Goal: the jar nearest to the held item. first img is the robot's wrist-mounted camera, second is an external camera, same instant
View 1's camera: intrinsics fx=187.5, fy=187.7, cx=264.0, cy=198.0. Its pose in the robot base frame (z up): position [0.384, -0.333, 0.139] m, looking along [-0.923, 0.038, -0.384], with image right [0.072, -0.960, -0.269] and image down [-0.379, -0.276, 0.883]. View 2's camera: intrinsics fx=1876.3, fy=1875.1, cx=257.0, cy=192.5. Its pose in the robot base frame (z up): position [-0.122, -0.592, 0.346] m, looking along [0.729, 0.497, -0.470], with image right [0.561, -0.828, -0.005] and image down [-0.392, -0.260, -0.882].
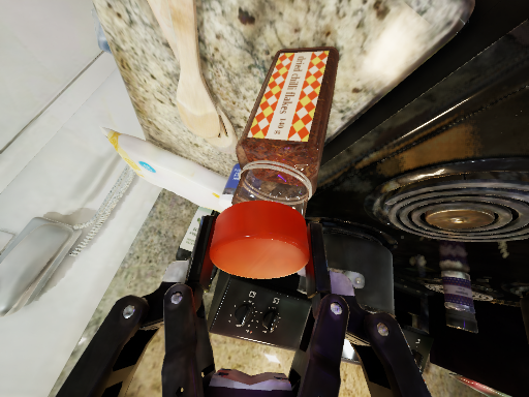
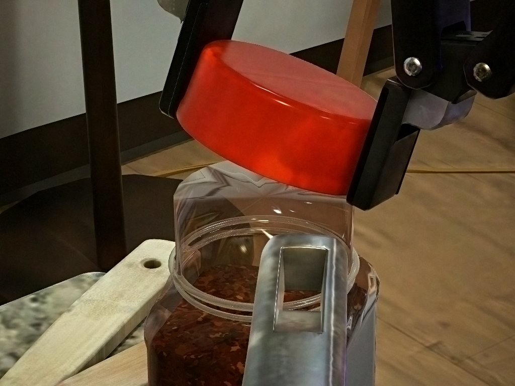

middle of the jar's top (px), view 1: (266,214)
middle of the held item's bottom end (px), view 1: (260,228)
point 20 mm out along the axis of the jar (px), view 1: (258,242)
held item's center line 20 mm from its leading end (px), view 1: (259,258)
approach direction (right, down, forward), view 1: [0.27, -0.88, 0.38]
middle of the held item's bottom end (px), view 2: (270,151)
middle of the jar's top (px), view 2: (264,195)
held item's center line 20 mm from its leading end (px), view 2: (296,86)
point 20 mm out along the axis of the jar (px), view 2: (263,131)
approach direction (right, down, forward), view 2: [0.01, 0.88, 0.47]
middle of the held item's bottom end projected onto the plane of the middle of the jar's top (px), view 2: (270,188)
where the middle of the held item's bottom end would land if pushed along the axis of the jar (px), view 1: (265,211)

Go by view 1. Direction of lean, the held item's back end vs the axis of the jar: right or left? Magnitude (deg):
right, 12°

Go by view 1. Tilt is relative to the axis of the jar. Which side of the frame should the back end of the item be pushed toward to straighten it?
Left

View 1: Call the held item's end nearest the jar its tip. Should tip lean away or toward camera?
toward

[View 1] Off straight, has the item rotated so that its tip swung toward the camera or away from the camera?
Away from the camera

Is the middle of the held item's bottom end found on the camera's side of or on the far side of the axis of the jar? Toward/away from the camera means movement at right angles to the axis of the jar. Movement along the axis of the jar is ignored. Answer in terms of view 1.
camera's side

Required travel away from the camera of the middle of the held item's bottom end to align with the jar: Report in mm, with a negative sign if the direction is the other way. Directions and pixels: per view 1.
5

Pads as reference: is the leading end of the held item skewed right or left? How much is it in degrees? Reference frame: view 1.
left, 1°
